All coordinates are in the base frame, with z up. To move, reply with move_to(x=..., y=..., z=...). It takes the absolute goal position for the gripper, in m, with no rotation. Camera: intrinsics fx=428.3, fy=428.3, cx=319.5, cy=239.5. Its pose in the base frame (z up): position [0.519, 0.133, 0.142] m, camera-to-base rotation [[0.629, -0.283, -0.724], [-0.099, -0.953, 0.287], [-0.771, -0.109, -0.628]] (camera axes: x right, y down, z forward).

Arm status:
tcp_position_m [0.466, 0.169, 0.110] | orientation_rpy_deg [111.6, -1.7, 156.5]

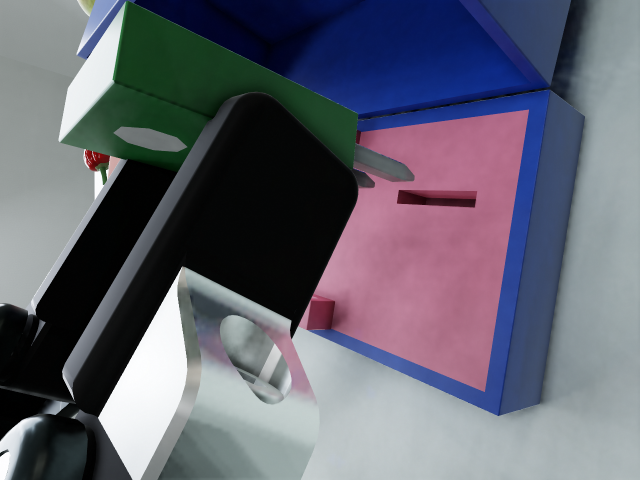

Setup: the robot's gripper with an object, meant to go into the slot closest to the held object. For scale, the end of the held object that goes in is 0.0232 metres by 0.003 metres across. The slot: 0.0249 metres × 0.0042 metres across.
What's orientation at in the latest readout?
[111.6, -1.7, 156.5]

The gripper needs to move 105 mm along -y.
move_to(x=0.466, y=0.064, z=0.110)
